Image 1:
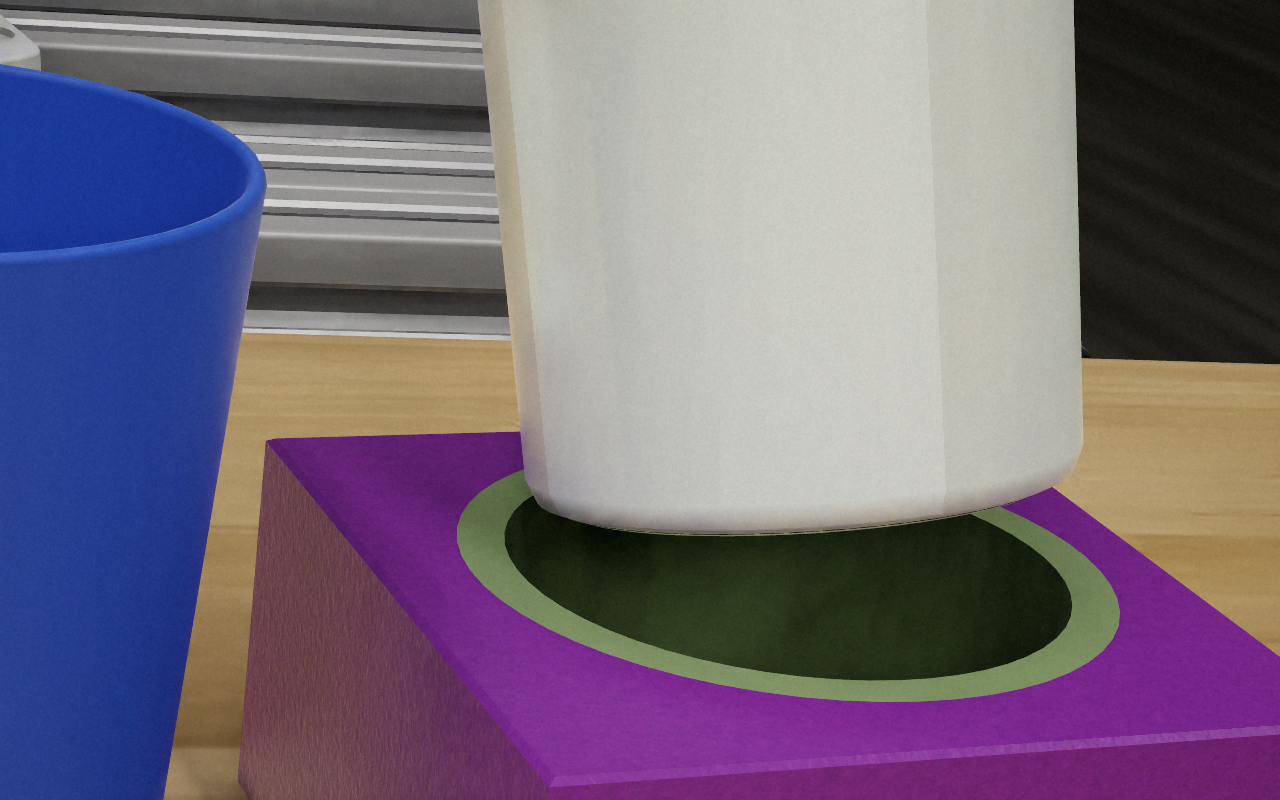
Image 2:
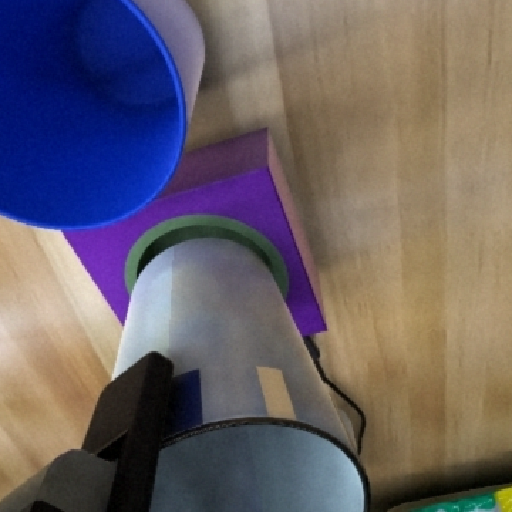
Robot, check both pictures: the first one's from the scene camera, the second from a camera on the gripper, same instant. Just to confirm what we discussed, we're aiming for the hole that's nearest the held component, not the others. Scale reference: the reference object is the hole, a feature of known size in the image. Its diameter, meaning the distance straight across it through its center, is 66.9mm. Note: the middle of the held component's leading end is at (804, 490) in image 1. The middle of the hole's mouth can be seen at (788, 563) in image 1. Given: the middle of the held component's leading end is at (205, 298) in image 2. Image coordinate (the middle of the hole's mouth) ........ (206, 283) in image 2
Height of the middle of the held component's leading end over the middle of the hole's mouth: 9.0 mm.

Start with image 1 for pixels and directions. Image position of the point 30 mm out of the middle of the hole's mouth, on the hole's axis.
(821, 320)
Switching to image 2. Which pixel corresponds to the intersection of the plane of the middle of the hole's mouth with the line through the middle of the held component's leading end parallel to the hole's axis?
(207, 285)
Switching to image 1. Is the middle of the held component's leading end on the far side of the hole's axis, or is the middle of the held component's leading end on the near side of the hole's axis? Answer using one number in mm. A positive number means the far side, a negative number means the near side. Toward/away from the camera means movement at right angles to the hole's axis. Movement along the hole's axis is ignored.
1
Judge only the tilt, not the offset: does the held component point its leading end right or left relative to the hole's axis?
Right
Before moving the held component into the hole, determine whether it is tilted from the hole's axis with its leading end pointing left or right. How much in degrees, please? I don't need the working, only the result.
Right, 11°
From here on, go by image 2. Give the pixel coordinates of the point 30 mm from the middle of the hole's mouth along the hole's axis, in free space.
(197, 333)
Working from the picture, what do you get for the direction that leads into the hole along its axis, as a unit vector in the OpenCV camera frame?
[0.02, -0.44, 0.90]
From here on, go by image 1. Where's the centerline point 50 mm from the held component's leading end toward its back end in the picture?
(778, 61)
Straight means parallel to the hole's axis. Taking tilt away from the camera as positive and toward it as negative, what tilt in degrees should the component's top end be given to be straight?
-10°
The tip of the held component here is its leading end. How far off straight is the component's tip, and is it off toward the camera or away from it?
10°, toward the camera
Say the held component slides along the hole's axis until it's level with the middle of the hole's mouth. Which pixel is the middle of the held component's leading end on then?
(794, 562)
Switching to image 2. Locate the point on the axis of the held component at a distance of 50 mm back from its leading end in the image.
(214, 381)
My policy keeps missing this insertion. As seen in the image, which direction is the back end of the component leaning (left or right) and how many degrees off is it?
Right, 10 degrees
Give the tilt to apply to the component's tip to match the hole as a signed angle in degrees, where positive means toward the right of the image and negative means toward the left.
+10°
